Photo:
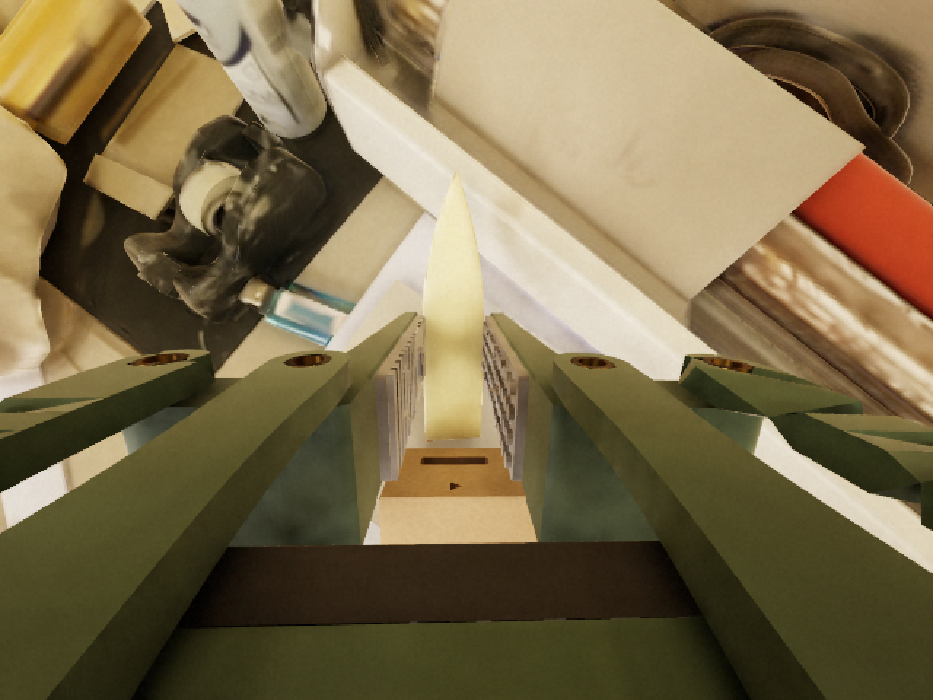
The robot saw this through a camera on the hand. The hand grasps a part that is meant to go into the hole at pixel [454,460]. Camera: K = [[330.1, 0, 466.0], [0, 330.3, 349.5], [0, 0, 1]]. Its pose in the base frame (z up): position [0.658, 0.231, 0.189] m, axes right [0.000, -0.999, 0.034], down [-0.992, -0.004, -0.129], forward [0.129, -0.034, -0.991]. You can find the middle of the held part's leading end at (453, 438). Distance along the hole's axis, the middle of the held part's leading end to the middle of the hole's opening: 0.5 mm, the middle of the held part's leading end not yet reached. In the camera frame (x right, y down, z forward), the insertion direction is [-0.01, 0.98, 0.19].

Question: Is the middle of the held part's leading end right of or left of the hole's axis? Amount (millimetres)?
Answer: left, 0.6 mm

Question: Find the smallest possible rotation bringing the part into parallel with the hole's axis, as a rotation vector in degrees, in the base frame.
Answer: [0, 2, 0]

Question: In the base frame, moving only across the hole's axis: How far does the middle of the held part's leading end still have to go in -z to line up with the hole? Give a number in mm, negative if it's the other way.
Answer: -15.5

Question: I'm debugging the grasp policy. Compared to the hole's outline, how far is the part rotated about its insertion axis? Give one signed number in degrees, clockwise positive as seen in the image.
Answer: -9°

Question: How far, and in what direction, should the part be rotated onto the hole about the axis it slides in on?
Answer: 9 degrees clockwise

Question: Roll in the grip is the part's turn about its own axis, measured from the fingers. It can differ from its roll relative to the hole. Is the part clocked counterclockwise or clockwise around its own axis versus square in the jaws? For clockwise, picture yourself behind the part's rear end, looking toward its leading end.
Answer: counterclockwise

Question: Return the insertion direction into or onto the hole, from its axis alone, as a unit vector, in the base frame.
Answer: [-0.95, 0.00, -0.31]

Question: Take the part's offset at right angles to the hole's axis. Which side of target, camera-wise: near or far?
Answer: Far.

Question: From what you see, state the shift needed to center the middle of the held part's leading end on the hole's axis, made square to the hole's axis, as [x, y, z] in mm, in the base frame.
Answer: [-5.2, -0.7, 15.5]

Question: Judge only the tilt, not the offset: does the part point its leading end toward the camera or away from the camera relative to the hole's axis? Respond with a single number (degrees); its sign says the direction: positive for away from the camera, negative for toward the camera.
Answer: +2
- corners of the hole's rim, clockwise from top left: (421, 457), (488, 457), (489, 464), (420, 464)
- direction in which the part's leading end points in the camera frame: [-0.01, 0.98, 0.22]
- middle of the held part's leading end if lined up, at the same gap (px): (454, 459)
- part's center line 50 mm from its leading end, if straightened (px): (453, 314)
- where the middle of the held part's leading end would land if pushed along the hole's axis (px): (453, 439)
